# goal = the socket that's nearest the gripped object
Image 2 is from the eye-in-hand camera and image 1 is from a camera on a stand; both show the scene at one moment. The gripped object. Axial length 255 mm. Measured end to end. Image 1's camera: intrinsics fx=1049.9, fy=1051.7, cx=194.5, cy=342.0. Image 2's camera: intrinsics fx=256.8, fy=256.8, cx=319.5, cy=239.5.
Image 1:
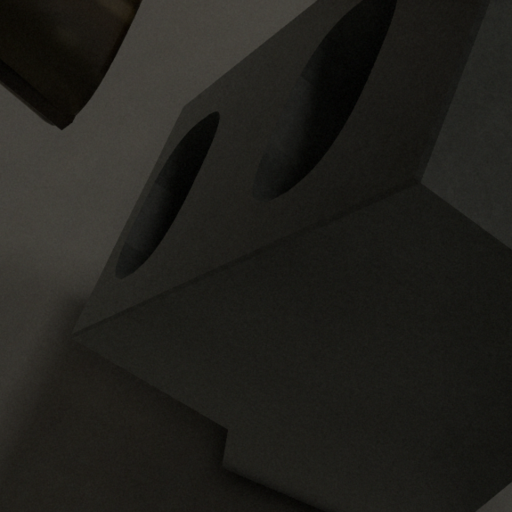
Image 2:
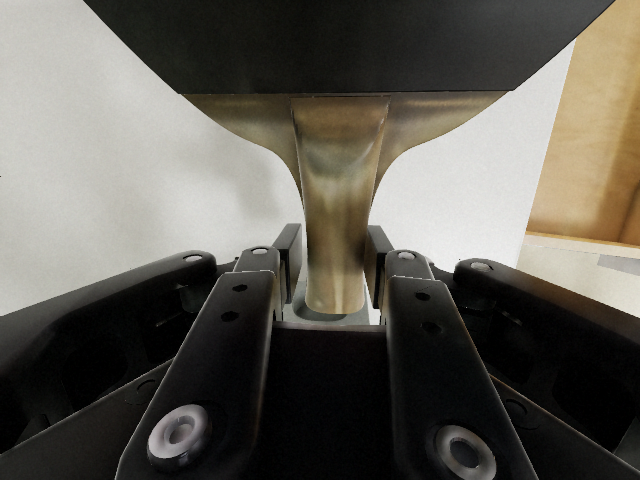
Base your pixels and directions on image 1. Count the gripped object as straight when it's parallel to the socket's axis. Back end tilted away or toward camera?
toward
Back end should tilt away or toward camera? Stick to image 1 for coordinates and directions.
away
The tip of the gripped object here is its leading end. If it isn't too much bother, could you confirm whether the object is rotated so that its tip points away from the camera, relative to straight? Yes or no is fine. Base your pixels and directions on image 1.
Yes
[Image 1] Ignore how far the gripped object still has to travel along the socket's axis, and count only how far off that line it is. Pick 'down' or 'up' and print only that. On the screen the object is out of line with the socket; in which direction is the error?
up
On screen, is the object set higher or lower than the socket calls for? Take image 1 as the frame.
higher
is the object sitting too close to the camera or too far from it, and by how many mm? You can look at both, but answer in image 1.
too close to the camera, 10.3 mm
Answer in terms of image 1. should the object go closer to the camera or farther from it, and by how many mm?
farther from the camera, 10.3 mm
